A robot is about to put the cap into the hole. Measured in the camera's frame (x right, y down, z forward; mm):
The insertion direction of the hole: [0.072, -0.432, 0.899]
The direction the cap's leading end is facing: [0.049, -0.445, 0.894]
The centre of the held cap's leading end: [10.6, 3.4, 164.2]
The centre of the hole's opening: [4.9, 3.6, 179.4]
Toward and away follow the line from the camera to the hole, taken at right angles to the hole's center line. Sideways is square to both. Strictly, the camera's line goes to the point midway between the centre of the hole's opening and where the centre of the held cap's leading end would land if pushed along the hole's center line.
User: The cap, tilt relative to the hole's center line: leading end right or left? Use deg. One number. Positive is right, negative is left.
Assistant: -1.4
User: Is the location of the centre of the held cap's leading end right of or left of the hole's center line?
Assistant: Right
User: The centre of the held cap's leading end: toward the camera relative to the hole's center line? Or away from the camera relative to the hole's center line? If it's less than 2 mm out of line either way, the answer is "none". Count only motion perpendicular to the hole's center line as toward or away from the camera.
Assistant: Toward
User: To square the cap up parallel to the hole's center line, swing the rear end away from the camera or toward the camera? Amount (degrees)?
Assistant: Toward, 0.7 degrees
